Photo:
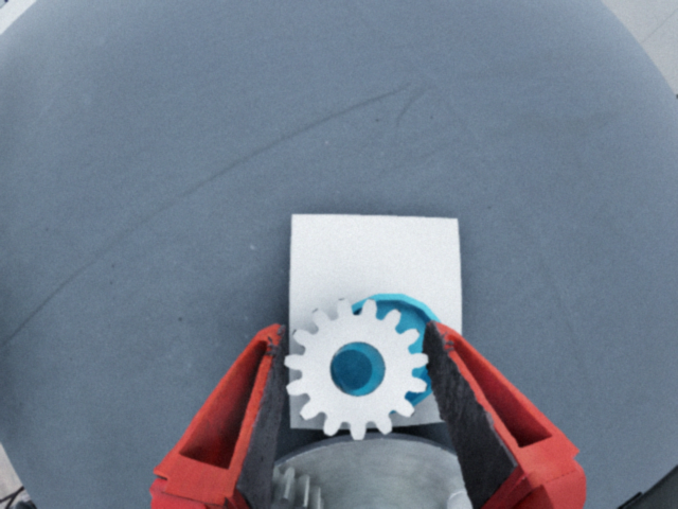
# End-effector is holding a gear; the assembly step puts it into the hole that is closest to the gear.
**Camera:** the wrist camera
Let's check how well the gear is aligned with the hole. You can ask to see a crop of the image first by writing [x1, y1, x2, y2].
[190, 160, 530, 500]
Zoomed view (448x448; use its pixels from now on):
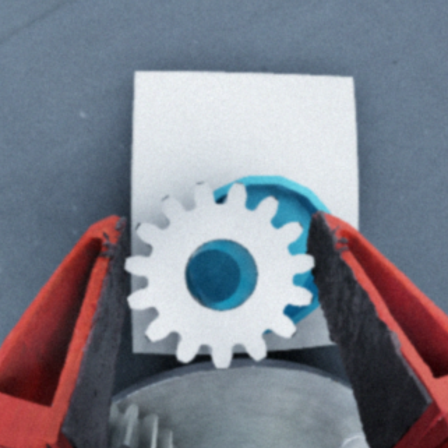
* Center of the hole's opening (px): (263, 257)
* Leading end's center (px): (213, 276)
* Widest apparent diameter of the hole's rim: 147 px
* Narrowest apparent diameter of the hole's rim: 139 px
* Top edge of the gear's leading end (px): (211, 201)
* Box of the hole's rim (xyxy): [189, 184, 333, 326]
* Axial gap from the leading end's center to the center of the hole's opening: 9.5 mm
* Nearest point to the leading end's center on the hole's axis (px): (269, 262)
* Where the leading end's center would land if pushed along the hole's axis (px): (210, 269)
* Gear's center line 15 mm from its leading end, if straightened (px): (218, 290)

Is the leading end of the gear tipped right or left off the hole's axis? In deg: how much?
0°

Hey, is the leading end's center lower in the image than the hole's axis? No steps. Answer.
Yes

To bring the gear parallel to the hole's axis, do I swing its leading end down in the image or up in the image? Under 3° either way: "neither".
Up

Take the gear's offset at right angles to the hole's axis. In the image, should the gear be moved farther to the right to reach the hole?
Yes

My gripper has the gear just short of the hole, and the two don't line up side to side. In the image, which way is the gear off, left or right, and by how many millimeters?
Left, 15.9 mm
